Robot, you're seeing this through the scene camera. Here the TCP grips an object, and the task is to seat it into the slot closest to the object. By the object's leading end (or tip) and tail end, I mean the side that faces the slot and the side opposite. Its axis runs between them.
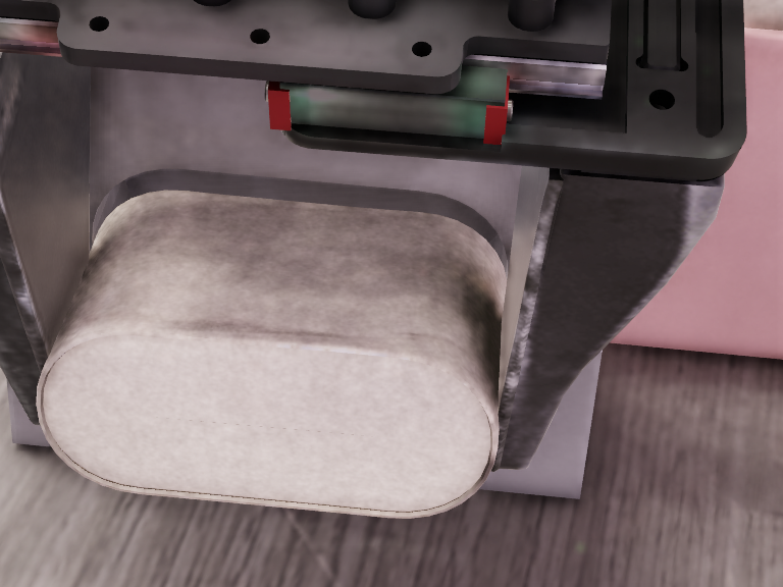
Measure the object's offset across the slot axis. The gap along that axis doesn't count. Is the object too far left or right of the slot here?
right

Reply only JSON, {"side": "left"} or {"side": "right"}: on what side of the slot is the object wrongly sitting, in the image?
{"side": "right"}

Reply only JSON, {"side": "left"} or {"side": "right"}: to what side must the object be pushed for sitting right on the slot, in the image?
{"side": "left"}

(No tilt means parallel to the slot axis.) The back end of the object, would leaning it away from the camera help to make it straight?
Yes

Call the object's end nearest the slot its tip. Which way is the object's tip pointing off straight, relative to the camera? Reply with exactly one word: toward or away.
away

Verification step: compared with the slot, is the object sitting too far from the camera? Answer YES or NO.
NO
